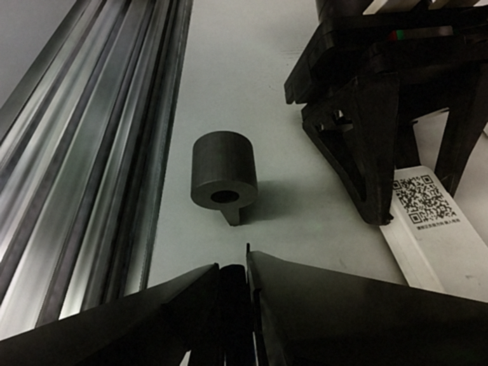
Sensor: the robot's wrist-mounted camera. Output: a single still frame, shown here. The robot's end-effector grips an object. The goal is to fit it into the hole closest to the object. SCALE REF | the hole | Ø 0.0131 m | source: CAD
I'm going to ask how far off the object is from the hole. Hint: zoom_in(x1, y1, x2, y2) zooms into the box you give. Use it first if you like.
zoom_in(130, 116, 380, 366)
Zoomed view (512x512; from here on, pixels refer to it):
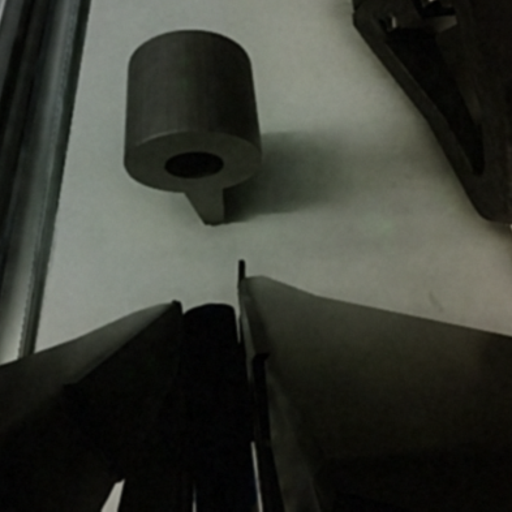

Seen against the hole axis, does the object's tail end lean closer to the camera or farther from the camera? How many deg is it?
6 degrees closer

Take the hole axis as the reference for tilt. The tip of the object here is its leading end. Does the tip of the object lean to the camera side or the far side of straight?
It leans to the far side, by 6°.

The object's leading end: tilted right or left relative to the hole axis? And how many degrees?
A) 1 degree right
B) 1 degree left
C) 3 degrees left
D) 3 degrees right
C

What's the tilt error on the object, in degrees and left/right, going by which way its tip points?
3° left

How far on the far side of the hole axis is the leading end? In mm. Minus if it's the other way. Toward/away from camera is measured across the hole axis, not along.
+4.0

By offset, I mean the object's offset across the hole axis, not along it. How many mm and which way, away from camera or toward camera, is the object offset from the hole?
4.0 mm away from the camera.

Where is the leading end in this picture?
(208, 305)

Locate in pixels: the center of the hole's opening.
(194, 166)

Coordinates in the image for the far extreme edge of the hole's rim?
(195, 178)

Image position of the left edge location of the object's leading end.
(183, 308)

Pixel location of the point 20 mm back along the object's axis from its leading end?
(219, 422)

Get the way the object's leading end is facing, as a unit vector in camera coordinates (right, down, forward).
[-0.13, -0.80, 0.58]

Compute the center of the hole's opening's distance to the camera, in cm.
10.1 cm

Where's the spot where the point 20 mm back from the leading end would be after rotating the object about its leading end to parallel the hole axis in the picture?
(214, 423)

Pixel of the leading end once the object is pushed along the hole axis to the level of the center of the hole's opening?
(201, 173)
